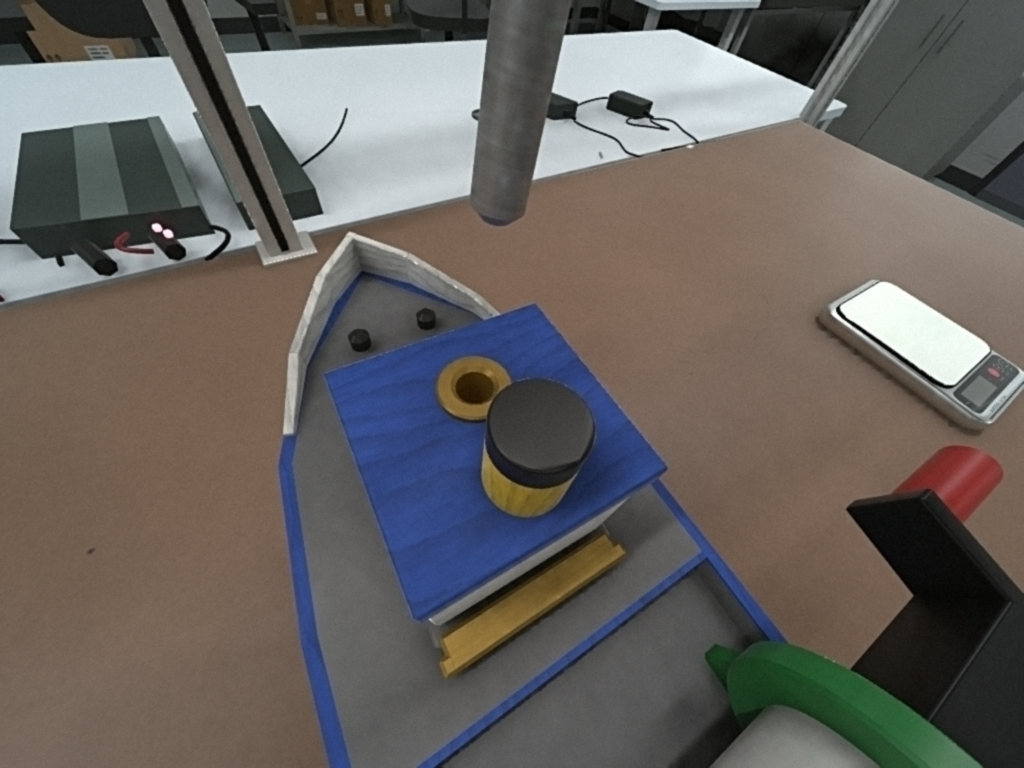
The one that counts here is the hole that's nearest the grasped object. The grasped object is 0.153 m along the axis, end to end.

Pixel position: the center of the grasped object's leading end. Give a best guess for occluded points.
(495, 218)
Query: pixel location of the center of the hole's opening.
(474, 384)
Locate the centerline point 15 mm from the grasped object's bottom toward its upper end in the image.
(516, 93)
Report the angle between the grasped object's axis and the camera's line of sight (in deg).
65 degrees
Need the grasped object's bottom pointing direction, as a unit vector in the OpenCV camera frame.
[-0.19, 0.65, 0.73]
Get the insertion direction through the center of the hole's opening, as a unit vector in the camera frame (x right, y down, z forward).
[-0.10, 0.57, 0.81]
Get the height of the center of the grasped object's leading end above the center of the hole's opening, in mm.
37.4 mm
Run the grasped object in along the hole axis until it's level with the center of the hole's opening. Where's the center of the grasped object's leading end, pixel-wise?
(484, 372)
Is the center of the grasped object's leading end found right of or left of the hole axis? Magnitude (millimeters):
right, 2.0 mm
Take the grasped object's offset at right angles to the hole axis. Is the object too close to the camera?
No.
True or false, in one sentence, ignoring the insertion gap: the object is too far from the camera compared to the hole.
True, it is too far from the camera.
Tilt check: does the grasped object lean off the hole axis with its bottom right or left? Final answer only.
left
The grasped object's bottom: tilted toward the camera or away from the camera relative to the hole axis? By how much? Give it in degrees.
toward, 7 degrees
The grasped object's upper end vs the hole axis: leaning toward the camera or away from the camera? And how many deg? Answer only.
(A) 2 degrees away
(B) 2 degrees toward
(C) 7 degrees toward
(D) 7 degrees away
D
